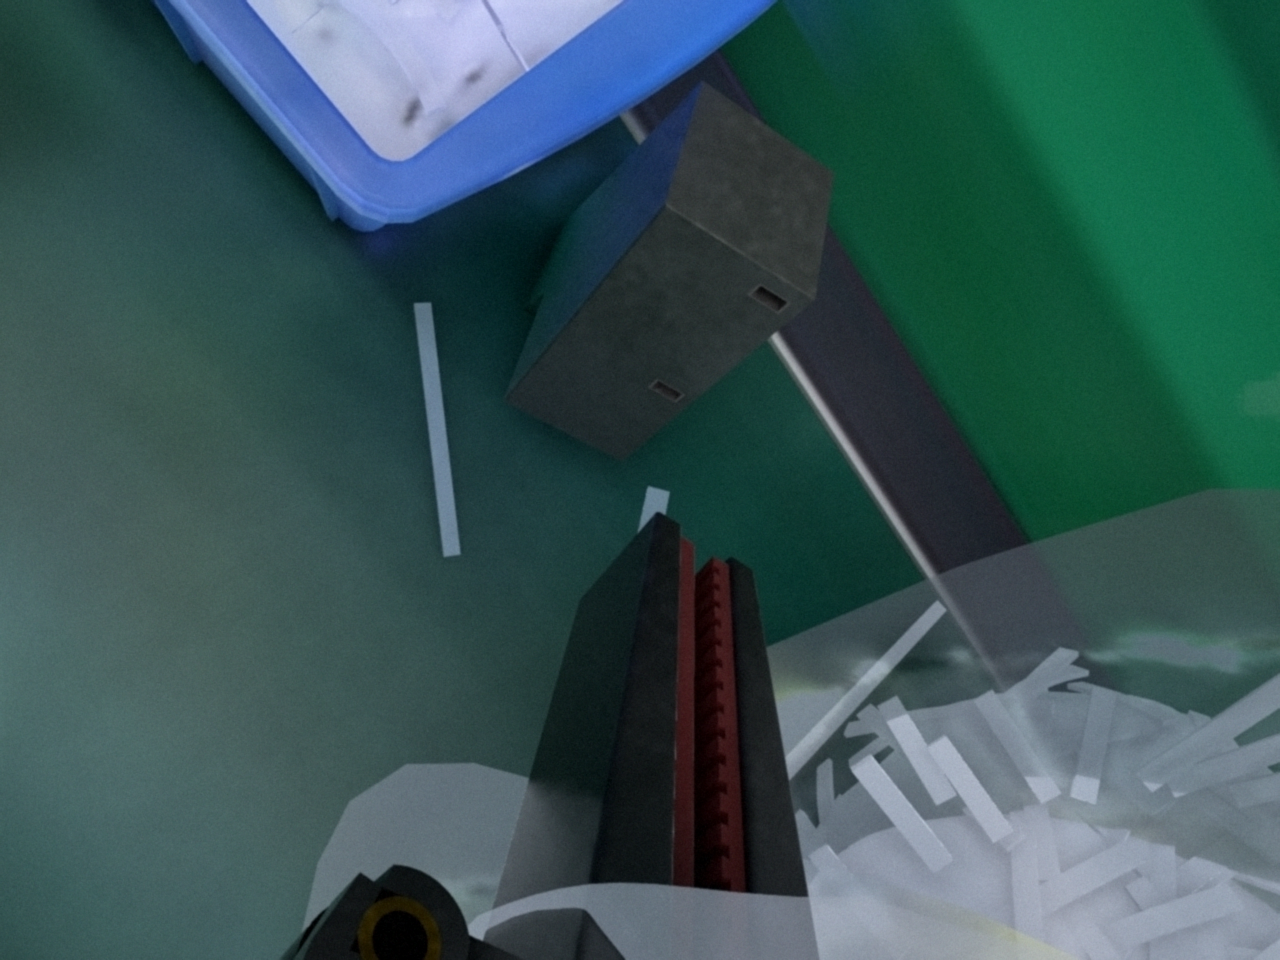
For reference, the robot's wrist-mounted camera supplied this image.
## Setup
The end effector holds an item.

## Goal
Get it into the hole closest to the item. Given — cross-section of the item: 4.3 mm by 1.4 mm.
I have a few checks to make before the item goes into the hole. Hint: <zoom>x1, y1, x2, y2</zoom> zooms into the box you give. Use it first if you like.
<zoom>590, 340, 800, 550</zoom>
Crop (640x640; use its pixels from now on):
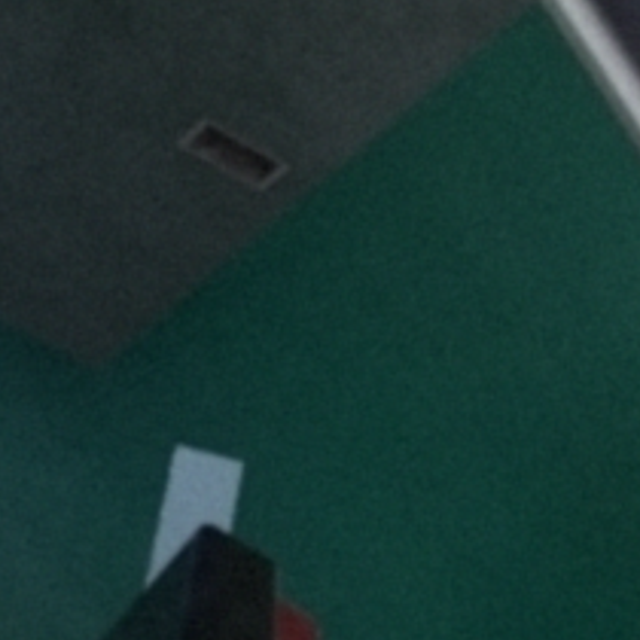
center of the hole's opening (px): (233, 155)
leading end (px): (208, 462)
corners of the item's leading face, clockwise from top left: (178, 445), (242, 462), (237, 478), (173, 461)
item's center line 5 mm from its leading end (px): (197, 513)
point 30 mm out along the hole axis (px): (140, 515)
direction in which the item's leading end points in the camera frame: [0.15, -0.64, 0.76]
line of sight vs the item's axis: 41°
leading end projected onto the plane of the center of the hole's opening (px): (281, 163)
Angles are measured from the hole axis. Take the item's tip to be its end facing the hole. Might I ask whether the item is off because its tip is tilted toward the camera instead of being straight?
No
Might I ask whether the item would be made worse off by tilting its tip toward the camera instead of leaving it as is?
No
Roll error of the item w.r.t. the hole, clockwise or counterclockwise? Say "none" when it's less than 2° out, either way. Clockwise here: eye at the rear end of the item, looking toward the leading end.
counterclockwise
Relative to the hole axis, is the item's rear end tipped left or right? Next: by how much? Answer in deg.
right, 1°
